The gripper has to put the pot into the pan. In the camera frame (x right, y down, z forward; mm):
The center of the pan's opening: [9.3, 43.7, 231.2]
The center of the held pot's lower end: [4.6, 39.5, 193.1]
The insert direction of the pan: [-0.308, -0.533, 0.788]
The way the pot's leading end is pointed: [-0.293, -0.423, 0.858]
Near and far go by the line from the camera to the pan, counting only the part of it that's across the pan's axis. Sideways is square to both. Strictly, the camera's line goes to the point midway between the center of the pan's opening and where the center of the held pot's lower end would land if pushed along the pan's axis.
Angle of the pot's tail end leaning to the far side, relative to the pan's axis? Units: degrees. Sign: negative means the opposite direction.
-7

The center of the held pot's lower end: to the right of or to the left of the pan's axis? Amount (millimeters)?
4.5 mm left

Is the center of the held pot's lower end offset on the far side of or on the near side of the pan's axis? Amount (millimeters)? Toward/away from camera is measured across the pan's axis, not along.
27.8 mm to the near side
